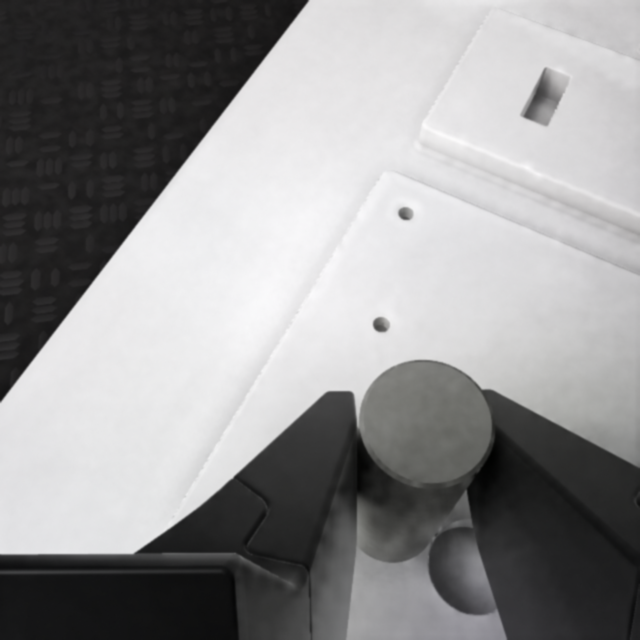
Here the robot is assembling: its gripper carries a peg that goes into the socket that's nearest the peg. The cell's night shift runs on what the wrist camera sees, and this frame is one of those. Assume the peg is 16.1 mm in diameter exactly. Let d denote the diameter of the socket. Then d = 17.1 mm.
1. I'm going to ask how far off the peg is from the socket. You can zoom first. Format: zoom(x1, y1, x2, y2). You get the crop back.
zoom(220, 250, 610, 640)
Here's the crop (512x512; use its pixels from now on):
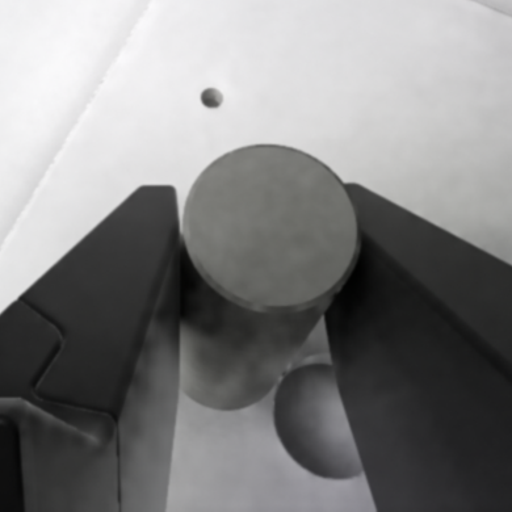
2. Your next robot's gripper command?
Shift the peg 16.9 mm right and 6.6 mm down in the image. Then slide it straight in.
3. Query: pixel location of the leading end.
[223, 349]
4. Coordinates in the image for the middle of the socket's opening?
[333, 414]
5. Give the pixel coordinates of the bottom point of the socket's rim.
[339, 479]
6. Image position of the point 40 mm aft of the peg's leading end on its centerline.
[259, 256]
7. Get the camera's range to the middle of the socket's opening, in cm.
15.0 cm
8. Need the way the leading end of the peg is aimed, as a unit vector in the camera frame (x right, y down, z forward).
[0.00, 0.46, 0.89]
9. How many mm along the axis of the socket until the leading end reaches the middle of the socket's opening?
Can't tell exactly from nearly end-on: about 0 to 16 mm. A look from the side would help.
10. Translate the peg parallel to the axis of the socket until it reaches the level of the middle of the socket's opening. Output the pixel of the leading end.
[214, 367]
